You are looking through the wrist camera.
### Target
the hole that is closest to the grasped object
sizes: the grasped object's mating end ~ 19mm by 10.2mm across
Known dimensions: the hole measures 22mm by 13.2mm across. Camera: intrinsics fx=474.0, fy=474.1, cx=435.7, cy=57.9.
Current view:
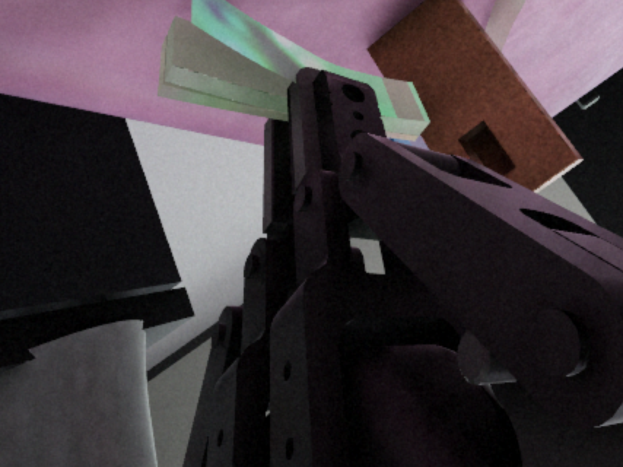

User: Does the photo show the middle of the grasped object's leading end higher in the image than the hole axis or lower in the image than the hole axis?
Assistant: Higher
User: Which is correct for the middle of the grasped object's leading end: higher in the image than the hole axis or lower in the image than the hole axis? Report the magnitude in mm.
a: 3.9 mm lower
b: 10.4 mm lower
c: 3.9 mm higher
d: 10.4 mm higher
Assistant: d
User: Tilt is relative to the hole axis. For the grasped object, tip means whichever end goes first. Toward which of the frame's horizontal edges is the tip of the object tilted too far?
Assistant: Toward the bottom edge
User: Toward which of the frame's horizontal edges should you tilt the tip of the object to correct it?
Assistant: Toward the top edge
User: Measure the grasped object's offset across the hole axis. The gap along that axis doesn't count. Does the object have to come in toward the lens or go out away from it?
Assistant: in
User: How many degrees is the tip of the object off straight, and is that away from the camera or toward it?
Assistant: 28.3°, toward the camera
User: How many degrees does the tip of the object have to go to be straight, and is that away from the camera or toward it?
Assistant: 28.3°, away from the camera
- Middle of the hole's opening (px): (486, 152)
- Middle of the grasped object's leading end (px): (413, 111)
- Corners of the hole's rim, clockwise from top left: (457, 139), (483, 120), (516, 167), (488, 186)
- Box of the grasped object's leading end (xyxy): [397, 82, 430, 141]
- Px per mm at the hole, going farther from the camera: 2.5
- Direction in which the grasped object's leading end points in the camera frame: [0.75, 0.25, 0.61]
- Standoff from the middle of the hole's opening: 36.0 mm
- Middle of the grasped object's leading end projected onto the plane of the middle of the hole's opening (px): (449, 119)
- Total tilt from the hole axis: 28.3 degrees
